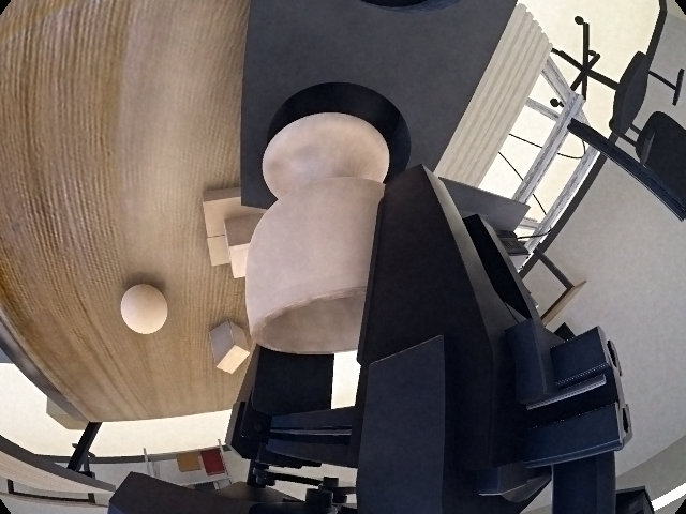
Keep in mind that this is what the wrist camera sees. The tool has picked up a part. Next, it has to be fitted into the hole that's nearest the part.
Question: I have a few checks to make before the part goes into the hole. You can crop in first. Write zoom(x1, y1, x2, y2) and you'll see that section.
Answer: zoom(70, 30, 490, 450)
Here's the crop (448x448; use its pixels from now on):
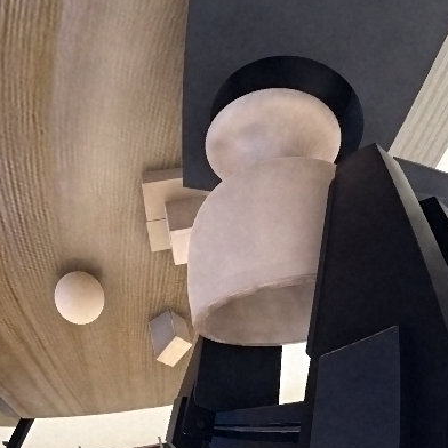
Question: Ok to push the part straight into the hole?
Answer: No. Swing the part's back end 11° to the left and 6° nearer to the camera, pivoting on its leading end. Move the part 4 mm to the right. Then slide it straight in.
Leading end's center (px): (273, 143)
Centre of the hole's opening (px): (286, 128)
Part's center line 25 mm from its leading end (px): (283, 204)
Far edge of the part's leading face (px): (267, 187)
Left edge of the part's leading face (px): (205, 145)
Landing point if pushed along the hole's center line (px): (275, 130)
